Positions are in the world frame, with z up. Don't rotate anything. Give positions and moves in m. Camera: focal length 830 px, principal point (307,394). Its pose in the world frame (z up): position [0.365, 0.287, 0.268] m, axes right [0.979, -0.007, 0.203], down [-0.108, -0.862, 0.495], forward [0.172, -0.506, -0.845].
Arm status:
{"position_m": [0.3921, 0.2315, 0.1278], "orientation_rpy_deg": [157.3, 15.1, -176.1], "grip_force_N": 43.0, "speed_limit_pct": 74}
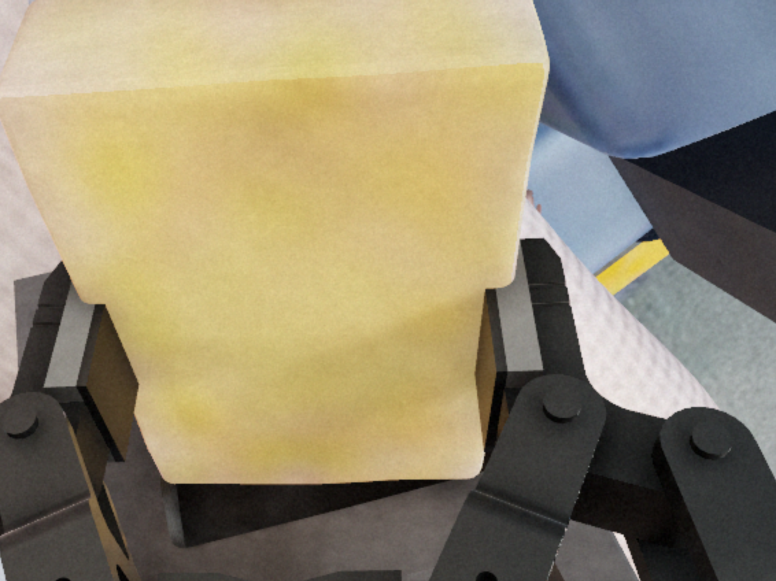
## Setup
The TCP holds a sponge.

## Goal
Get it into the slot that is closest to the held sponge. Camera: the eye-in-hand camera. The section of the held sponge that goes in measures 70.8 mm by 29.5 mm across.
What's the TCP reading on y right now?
0.2315

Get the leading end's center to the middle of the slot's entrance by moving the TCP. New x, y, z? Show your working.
Now at [0.3921, 0.2315, 0.1278]
Move by [0.0001, -0.0019, 0.0025]
x: 0.3921 + 0.0001 = 0.3922
y: 0.2315 - 0.0019 = 0.2296
z: 0.1278 + 0.0025 = 0.1303
So: [0.3922, 0.2296, 0.1303]
